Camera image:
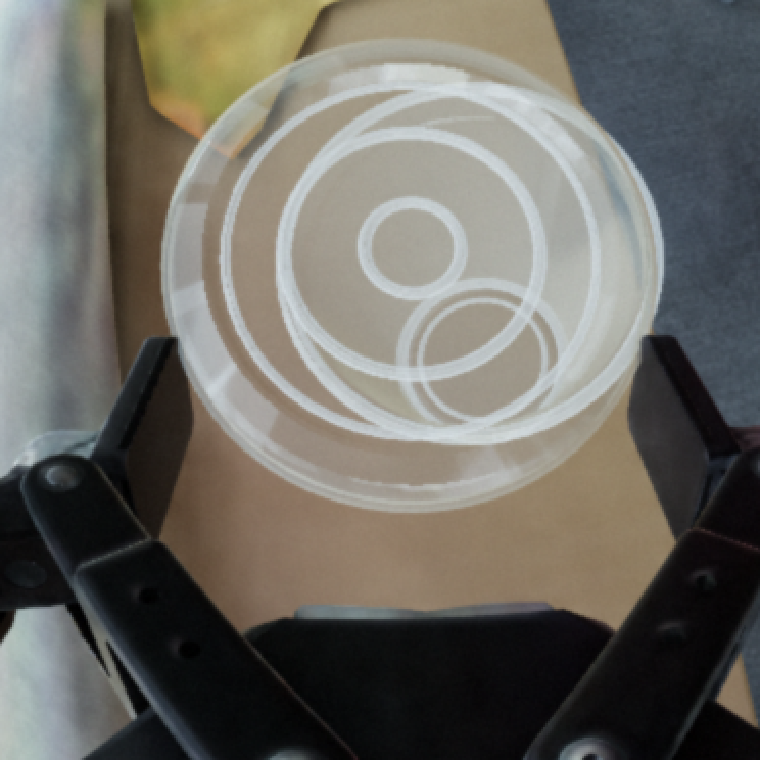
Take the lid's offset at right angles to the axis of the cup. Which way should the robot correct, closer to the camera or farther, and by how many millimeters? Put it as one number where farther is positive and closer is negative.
+11.8 mm
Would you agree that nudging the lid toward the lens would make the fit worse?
Yes
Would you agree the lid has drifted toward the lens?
Yes
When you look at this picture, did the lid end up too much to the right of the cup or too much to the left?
left
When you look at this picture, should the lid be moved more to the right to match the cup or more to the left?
right
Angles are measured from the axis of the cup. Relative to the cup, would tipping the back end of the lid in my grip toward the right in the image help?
No
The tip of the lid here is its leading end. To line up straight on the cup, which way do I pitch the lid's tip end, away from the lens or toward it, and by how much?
Toward the lens, 3°
